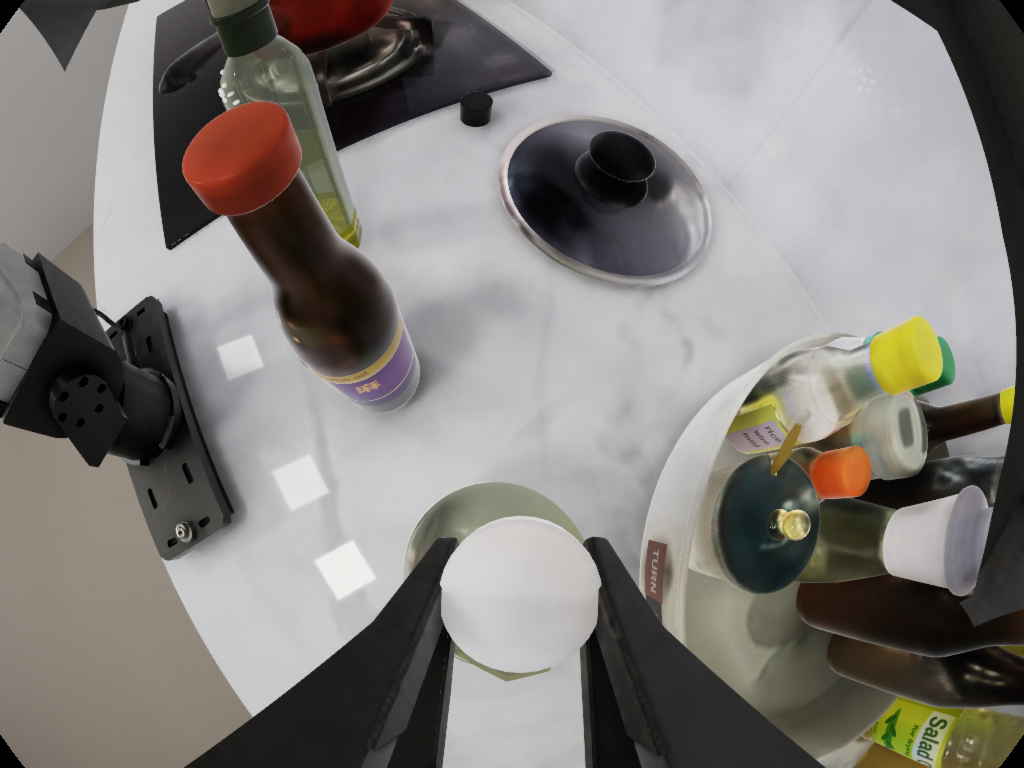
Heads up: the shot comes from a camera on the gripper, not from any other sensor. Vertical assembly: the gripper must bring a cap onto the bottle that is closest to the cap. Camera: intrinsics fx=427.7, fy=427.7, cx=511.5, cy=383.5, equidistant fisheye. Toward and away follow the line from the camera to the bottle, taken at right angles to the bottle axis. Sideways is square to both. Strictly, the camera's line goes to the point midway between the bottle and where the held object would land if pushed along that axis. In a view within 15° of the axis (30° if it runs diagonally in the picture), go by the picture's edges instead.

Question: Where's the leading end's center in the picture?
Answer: [520, 587]
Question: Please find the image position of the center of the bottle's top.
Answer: [515, 631]
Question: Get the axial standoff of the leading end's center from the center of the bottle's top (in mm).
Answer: 4.8 mm
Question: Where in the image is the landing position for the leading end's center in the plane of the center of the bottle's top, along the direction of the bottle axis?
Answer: [517, 582]
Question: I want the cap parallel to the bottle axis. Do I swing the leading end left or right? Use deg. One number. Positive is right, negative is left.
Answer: -6
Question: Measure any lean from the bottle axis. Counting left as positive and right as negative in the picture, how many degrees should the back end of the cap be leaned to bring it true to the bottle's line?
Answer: -6°
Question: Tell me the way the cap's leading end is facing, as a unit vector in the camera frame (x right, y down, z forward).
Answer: [0.01, 0.24, 0.97]
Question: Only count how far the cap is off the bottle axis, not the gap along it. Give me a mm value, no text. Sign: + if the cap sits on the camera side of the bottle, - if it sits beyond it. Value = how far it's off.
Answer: 10.8
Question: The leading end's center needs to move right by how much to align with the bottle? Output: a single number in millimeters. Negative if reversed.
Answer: -4.7
